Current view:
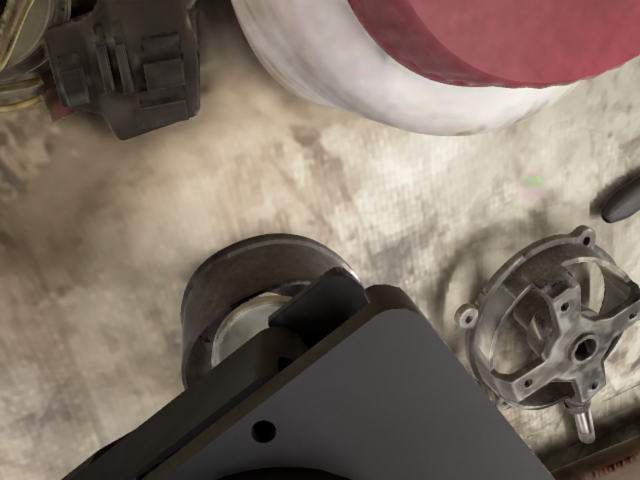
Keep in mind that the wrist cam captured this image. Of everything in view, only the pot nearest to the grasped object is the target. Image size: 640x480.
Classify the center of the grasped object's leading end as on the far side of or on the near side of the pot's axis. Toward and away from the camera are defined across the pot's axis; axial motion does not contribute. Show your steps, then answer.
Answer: Leading end at (274, 351), pot at (284, 373)
Gap along the axis ≈ 4.7 mm
Pushed straight in, it lands at (272, 345)
Its miss has a component of 30.4 px to the near side
Scale that way ≈ 2.32 px/mm
Offset = 30.4 / 2.32 = 13.1 mm
Answer: near side
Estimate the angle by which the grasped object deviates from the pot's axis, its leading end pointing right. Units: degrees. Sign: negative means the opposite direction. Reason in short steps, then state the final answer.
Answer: Leading end at (274, 351)
10 mm back along its center line: (276, 367)
If it were straight, that would be at (280, 366)
The difference has a component of 4.5 px left
At about 3.01 px/mm, that's 4.5 / 3.01 = 1.5 mm
Its tail end leans asin(1.5 / 10) = 9° that way, so its leading end points right
Answer: 9
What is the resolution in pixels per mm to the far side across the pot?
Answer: 2.3
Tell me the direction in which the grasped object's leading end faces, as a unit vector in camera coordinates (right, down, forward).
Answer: [-0.13, -0.32, 0.94]
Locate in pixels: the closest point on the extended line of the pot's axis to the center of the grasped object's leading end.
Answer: (287, 379)
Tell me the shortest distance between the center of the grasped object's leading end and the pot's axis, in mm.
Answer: 13.1
